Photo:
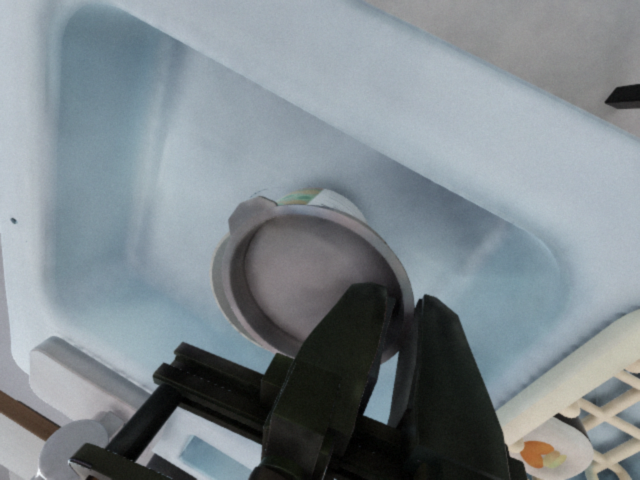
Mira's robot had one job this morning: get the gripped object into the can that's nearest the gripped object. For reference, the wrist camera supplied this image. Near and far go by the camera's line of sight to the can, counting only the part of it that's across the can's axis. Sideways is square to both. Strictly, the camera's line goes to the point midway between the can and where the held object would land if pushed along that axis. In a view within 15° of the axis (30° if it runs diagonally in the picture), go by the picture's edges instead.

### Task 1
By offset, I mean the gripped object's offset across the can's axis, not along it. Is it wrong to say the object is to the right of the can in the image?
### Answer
No

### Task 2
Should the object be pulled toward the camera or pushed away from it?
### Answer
pushed

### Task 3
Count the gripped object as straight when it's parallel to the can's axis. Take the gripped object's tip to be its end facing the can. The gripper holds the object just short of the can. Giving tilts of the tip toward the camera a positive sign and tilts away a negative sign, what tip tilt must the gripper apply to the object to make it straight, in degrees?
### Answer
-4°
